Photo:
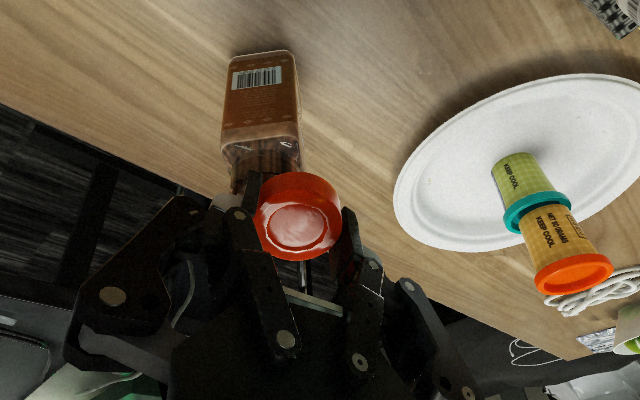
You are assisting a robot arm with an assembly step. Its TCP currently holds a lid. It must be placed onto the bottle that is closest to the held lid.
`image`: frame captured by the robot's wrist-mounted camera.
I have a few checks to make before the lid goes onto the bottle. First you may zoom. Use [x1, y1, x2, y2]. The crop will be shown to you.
[140, 100, 380, 340]
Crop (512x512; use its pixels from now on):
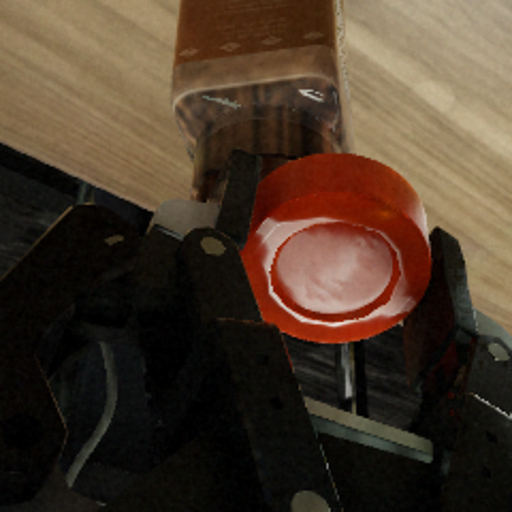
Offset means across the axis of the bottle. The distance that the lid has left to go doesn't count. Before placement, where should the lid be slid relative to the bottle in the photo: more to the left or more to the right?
It should be slid more to the left.
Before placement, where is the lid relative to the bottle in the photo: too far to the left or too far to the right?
It's too far to the right.
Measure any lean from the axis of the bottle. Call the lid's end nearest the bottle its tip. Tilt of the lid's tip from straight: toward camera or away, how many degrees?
Away, 17°
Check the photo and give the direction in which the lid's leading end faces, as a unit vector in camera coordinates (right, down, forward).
[-0.06, -0.57, 0.82]
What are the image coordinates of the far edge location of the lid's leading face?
(332, 302)
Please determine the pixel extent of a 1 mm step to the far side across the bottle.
2.6
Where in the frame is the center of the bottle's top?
(267, 204)
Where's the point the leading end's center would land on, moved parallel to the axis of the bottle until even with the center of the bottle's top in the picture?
(332, 202)
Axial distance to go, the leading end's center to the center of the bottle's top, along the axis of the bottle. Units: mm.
9 mm
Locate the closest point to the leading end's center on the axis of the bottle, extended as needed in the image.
(267, 233)
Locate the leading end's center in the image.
(333, 231)
